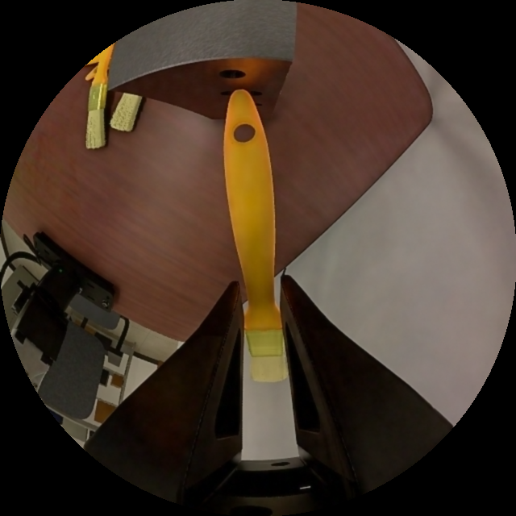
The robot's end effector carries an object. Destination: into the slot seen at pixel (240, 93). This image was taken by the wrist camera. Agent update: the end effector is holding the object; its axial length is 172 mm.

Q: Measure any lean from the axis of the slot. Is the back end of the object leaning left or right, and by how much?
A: Right, 8°

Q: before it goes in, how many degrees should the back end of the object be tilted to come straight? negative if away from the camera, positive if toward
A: -10°

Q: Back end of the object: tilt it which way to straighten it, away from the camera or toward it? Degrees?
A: Away from the camera, 10°

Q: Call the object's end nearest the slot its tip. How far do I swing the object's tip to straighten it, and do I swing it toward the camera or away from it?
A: 10°, toward the camera

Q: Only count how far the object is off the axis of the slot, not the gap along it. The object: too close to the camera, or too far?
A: Too close

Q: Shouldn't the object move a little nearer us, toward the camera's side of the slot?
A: No
